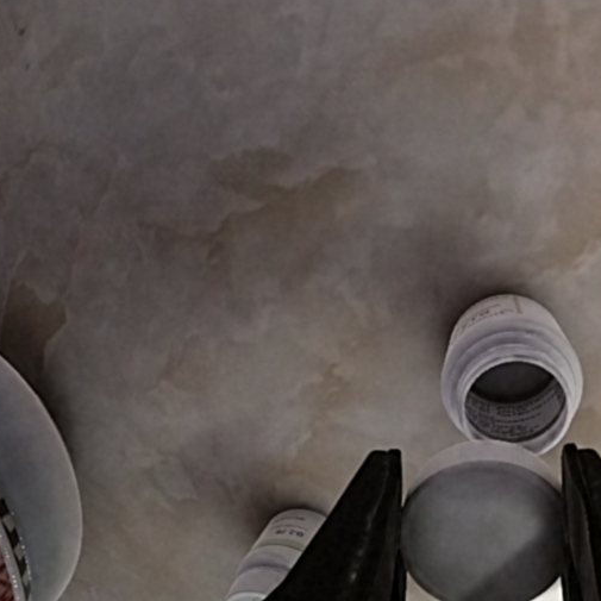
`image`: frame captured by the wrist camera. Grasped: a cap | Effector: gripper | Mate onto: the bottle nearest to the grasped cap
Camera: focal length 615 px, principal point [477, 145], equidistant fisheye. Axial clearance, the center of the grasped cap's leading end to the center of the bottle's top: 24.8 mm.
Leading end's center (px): [485, 513]
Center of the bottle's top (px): [515, 409]
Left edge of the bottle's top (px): [457, 413]
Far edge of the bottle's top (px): [519, 461]
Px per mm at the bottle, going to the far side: 4.3
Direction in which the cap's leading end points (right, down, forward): [0.02, 0.22, 0.98]
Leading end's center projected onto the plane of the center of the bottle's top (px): [485, 460]

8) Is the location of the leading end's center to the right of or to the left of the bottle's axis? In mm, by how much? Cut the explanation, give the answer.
Left, 7.1 mm

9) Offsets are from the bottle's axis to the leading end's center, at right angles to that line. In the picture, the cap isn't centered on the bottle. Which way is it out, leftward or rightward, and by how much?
Leftward, 7.1 mm

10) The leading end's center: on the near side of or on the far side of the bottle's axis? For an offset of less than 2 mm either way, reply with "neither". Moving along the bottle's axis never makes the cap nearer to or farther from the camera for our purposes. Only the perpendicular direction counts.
Far side

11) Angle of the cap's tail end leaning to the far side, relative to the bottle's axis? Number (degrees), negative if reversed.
-7

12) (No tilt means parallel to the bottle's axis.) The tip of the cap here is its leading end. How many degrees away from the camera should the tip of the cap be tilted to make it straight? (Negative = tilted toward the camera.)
-7°
